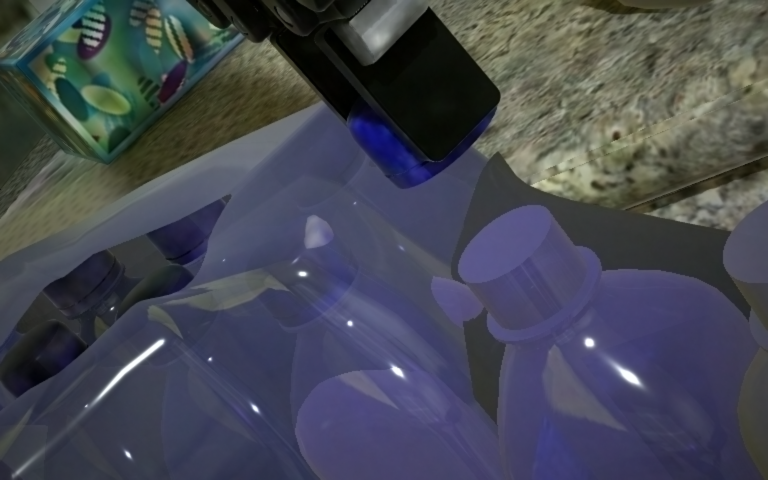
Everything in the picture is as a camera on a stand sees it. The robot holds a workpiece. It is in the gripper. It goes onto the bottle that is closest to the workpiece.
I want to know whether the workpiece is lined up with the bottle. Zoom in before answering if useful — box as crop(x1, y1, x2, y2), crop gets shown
crop(360, 40, 640, 320)
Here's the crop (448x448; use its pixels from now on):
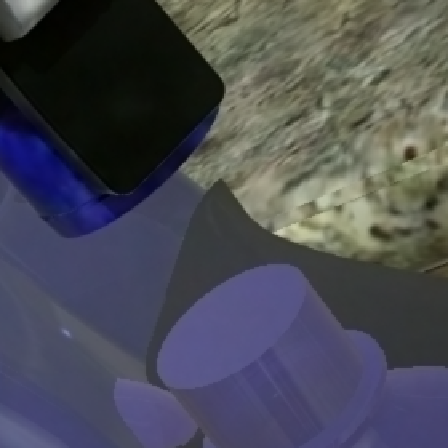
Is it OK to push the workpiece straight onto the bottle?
No. Tilt the workpiece's top 4 degrees to the right and 4 degrees nearer to the camera, pivoting on its bottom. Shift the workpiece 3.5 mm to the left and 3.4 mm nearer to the camera. Then guide it straight on.
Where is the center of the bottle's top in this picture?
[230, 324]
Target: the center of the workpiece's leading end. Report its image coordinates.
[136, 161]
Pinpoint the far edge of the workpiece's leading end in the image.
[117, 137]
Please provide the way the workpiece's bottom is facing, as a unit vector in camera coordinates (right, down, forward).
[0.65, 0.69, 0.33]
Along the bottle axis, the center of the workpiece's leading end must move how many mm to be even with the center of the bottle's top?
28.1 mm
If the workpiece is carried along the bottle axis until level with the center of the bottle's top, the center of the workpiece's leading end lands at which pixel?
[242, 302]
